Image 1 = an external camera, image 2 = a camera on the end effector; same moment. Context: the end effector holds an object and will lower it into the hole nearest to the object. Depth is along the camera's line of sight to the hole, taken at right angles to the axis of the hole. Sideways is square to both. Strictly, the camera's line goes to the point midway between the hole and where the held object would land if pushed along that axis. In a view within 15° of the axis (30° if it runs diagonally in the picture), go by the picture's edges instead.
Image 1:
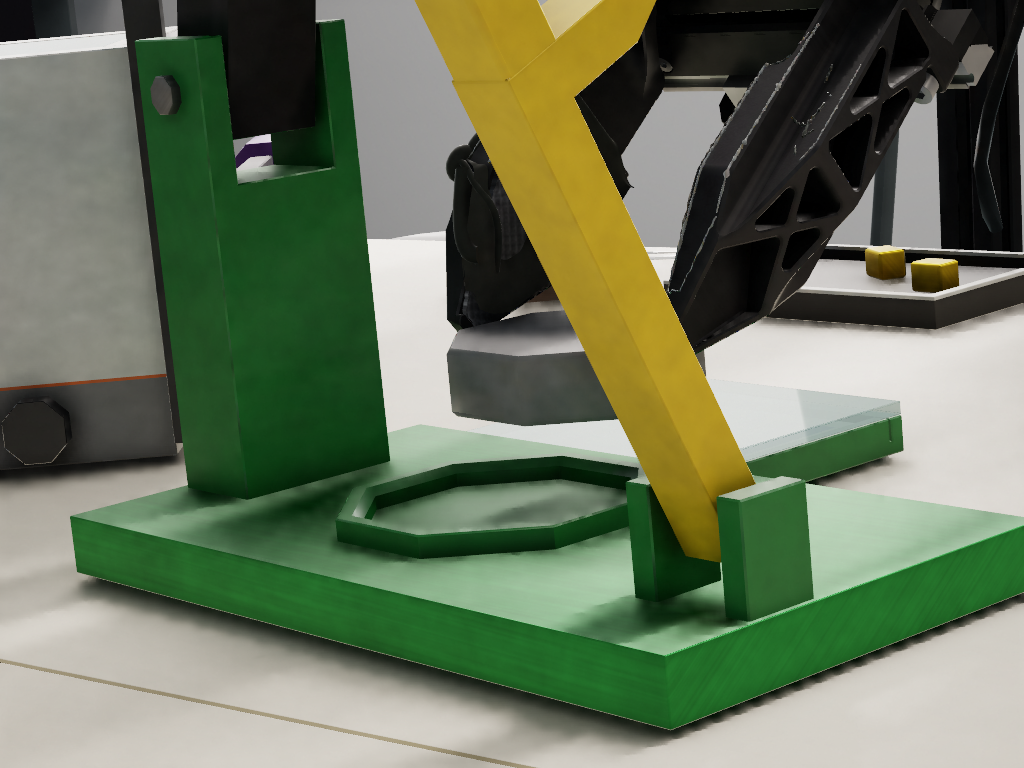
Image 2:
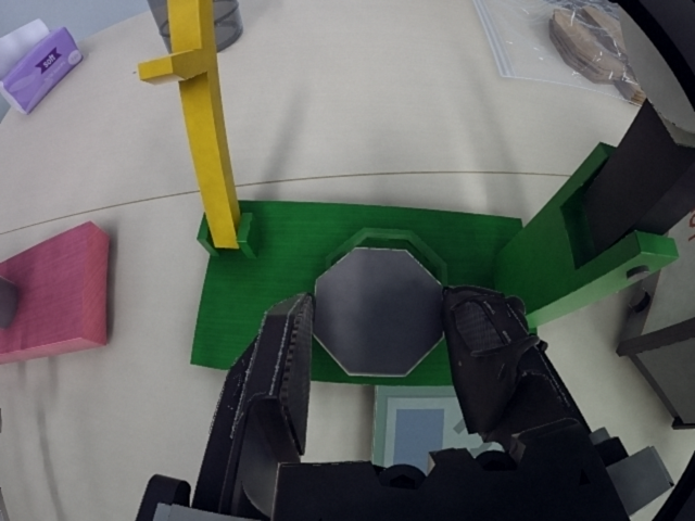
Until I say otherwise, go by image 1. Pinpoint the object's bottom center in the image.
[581, 396]
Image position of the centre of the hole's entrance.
[498, 491]
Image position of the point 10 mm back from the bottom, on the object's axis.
[576, 340]
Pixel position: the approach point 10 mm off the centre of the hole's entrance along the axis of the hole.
[493, 435]
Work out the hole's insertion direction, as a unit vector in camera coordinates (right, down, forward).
[0.09, 0.98, 0.19]
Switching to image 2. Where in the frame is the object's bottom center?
[376, 316]
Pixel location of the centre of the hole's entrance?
[386, 285]
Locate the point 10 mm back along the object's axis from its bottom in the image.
[379, 309]
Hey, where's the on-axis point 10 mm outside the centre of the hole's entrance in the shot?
[389, 277]
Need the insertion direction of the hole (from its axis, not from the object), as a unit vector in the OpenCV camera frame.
[0.00, 0.38, 0.92]
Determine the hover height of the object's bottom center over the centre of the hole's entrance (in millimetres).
13.9 mm
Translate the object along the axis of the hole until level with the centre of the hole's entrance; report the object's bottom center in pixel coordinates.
[373, 323]
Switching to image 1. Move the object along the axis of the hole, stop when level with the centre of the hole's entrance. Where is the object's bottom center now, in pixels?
[588, 473]
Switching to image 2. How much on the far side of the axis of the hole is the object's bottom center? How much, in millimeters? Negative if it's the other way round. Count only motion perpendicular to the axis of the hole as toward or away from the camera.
-17.4
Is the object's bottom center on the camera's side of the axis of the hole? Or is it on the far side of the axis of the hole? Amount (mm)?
Camera's side, 17.4 mm
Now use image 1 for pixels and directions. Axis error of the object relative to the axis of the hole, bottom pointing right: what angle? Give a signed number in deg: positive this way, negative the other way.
0
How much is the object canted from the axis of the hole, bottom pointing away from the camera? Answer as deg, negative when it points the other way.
0
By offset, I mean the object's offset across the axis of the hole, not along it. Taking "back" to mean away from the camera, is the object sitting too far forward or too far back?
too far back
